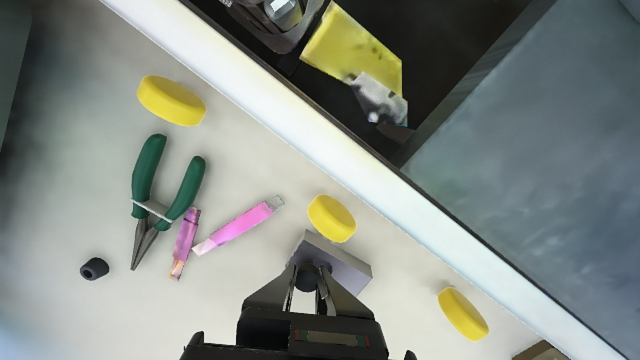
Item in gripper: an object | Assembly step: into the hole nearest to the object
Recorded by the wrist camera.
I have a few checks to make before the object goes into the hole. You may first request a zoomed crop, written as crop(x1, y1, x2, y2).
crop(270, 210, 370, 310)
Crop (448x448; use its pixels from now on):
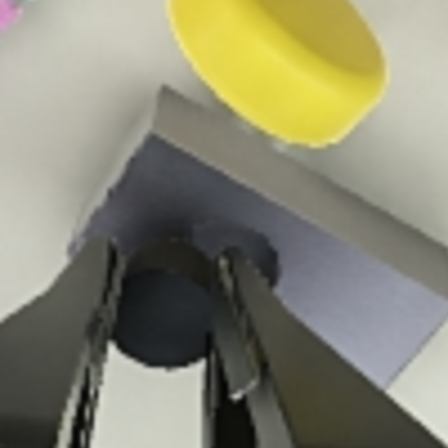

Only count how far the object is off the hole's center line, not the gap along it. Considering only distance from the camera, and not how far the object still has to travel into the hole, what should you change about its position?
Move it closer to the camera

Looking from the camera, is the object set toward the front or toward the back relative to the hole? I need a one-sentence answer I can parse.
It is set toward the back.

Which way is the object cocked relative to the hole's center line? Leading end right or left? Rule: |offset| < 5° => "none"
none

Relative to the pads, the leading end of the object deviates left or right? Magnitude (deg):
6° right
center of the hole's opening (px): (224, 267)
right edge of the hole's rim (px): (280, 277)
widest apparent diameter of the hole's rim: 111 px
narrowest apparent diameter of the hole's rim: 91 px
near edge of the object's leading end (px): (177, 235)
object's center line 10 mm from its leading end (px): (163, 313)
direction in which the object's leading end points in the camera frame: [0.10, -0.30, 0.95]
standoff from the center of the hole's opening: 3 mm
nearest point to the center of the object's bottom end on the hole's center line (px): (223, 277)
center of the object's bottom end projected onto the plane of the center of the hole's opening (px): (173, 266)
